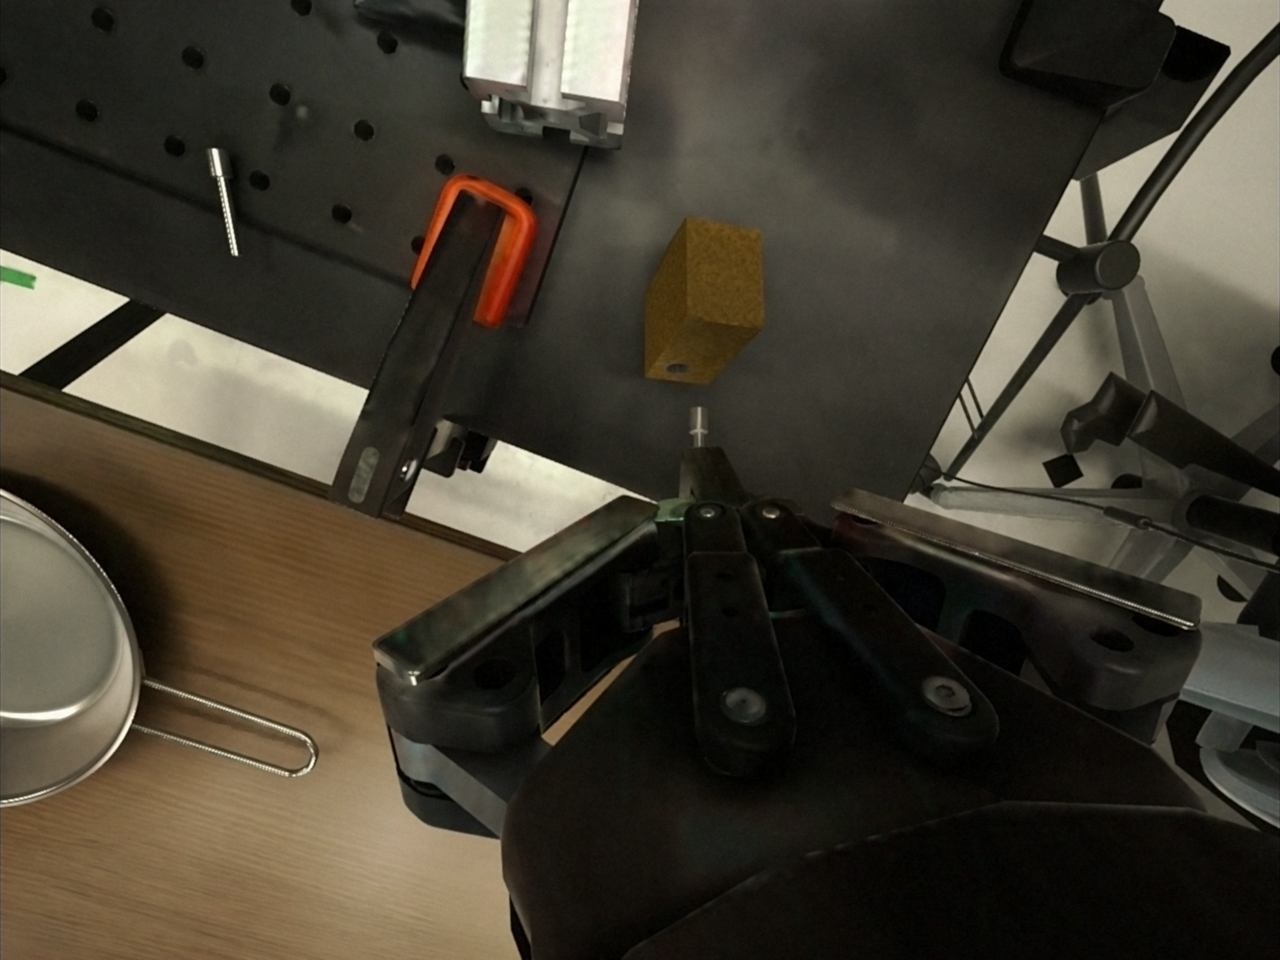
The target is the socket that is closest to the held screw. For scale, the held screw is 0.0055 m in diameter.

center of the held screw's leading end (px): (698, 409)
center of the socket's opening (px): (677, 368)
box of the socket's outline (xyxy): [666, 363, 689, 373]
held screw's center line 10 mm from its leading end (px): (698, 441)
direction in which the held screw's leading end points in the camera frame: [0.00, -0.97, 0.22]
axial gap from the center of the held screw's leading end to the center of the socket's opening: 12 mm
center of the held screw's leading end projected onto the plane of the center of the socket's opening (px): (697, 371)

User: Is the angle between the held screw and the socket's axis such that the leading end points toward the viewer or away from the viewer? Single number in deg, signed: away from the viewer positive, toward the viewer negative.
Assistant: 0

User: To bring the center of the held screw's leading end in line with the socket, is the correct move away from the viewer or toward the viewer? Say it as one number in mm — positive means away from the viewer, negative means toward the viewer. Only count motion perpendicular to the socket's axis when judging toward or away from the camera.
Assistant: -2

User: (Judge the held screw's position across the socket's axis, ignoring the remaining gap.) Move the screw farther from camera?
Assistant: No
